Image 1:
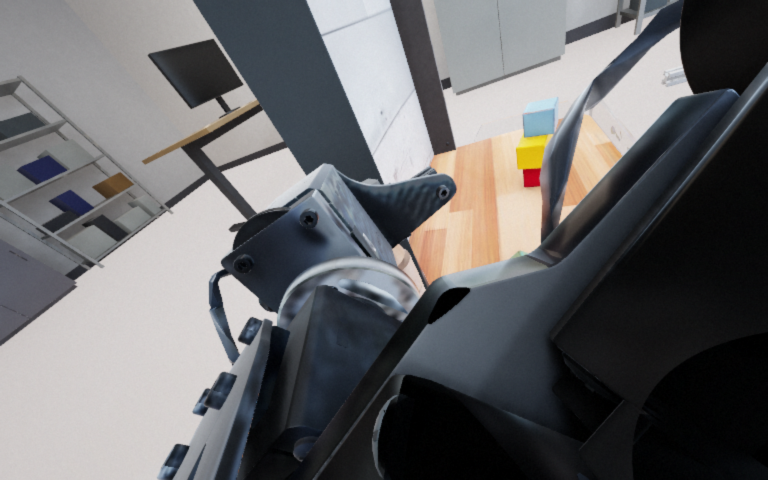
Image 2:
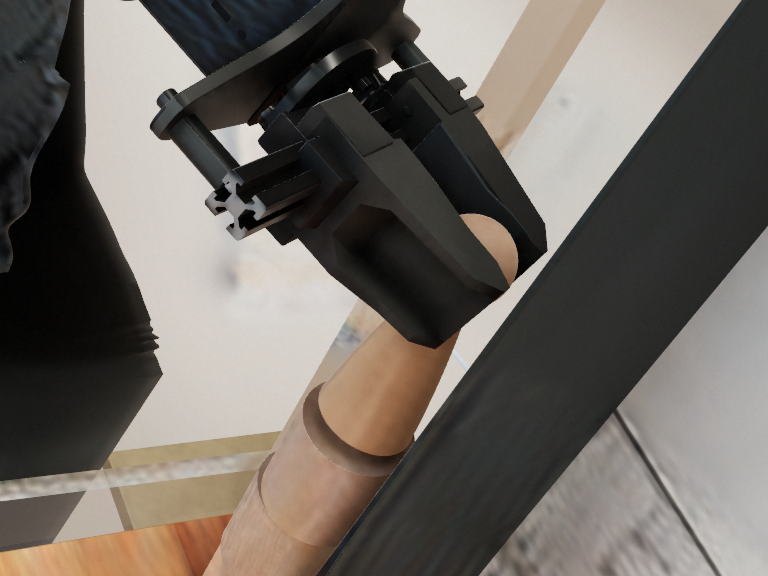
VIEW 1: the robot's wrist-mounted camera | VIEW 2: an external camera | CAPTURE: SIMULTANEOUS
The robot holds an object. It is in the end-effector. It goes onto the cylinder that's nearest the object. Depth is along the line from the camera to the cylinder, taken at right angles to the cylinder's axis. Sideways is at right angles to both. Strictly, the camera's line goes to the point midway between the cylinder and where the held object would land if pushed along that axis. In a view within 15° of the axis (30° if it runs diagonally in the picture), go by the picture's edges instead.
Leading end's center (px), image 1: [390, 258]
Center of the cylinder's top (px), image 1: [392, 261]
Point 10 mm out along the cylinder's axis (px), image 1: [387, 252]
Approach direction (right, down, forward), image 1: [0.38, 0.71, 0.59]
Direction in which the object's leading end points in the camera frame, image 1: [0.49, 0.66, 0.57]
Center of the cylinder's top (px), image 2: [359, 426]
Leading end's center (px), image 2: [364, 416]
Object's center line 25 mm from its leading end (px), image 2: [414, 343]
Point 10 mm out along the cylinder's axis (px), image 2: [375, 400]
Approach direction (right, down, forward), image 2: [-0.38, 0.67, 0.64]
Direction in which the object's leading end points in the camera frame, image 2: [-0.45, 0.71, 0.54]
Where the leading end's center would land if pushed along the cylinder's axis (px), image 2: [359, 425]
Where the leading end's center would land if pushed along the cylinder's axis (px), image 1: [391, 261]
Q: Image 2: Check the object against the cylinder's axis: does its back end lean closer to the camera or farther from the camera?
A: Farther
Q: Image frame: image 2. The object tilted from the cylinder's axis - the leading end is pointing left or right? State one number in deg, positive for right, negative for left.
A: -2
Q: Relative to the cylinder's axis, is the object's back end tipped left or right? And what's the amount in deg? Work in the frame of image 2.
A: 2° right
